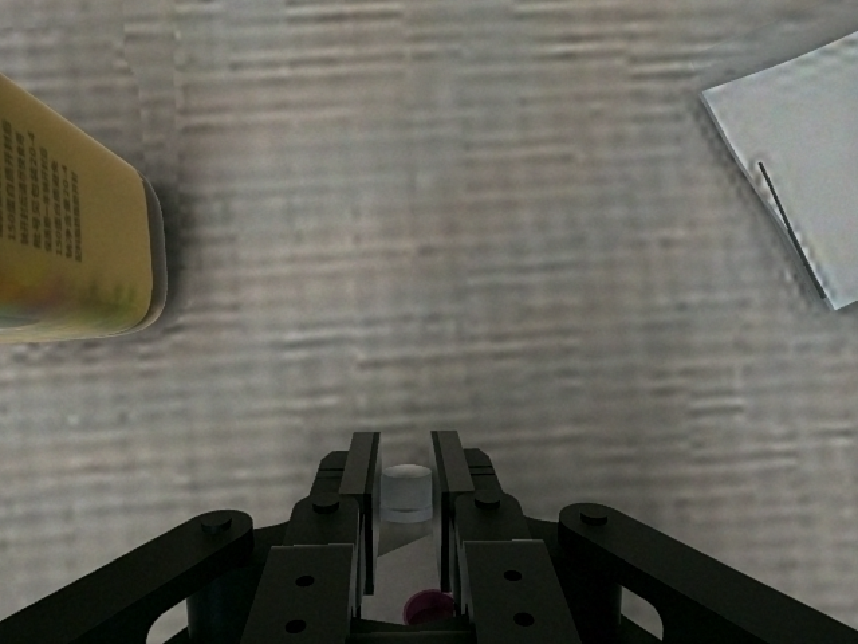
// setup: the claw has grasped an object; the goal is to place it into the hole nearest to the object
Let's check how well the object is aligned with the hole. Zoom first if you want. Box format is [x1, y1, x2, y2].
[250, 394, 500, 644]
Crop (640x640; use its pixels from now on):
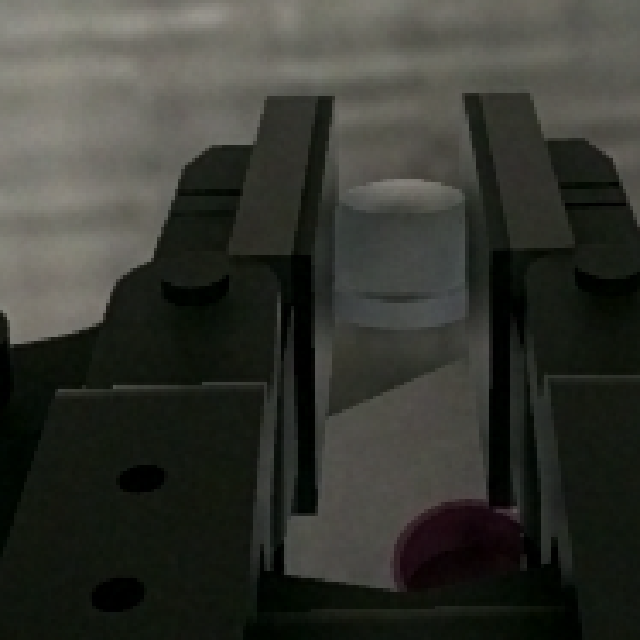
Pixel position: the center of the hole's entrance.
[470, 562]
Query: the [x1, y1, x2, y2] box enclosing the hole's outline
[400, 506, 539, 623]
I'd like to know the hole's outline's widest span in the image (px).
139 px
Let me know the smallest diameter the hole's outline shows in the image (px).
117 px
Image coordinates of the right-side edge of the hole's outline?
[539, 561]
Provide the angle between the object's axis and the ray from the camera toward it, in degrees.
71°
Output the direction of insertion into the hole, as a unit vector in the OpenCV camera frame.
[0.00, 0.90, 0.43]
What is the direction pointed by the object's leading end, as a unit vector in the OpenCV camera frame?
[0.00, 1.00, 0.04]
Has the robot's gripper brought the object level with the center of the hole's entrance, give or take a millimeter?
No
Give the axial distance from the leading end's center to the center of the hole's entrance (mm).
39 mm
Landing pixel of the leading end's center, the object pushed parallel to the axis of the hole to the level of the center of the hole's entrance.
[409, 582]
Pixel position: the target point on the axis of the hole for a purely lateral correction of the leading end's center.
[470, 286]
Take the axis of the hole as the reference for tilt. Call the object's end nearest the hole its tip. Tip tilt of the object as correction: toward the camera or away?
As correction, the tip should be tilted 23° away from the camera.
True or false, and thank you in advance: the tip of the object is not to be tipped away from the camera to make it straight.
False
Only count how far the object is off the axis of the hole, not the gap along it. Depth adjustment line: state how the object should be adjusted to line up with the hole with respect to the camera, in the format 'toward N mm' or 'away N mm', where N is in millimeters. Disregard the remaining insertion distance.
away 2 mm
